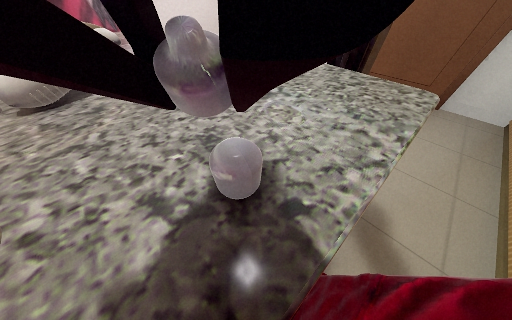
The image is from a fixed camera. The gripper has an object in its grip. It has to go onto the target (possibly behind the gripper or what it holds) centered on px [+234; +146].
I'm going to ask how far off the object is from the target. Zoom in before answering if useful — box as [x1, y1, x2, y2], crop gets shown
[50, 0, 320, 270]
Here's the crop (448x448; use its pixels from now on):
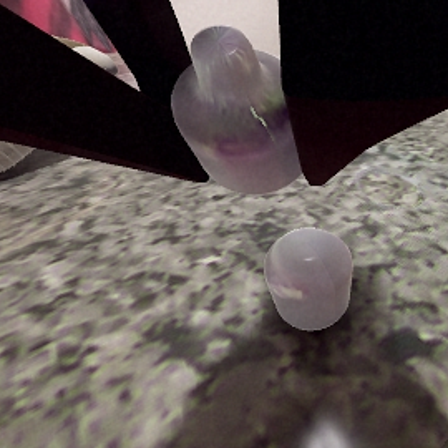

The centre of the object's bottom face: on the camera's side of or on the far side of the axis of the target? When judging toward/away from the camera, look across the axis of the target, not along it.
Camera's side

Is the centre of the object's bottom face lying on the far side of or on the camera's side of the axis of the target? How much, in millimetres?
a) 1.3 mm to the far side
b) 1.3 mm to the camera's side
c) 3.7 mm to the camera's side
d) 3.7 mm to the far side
c

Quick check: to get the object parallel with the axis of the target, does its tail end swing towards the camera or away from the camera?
Away

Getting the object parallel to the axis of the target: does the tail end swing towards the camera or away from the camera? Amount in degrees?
Away, 27 degrees

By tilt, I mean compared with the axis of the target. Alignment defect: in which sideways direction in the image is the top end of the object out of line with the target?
Left

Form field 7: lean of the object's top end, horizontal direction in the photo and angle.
Left, 4°

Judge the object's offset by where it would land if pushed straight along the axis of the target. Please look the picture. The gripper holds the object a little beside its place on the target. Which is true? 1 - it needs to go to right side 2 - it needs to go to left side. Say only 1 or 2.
1

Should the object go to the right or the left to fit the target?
It should go to the right.

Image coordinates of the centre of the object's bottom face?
x=258, y=149

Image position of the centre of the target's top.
x=306, y=242

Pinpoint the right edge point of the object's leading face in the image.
x=312, y=142

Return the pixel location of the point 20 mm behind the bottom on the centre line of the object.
x=221, y=48

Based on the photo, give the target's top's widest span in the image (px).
55 px

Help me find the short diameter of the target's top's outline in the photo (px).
37 px

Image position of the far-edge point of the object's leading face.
x=250, y=107

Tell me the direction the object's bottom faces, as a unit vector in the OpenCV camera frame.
[-0.04, 0.28, 0.96]

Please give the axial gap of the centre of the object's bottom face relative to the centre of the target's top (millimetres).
31.1 mm
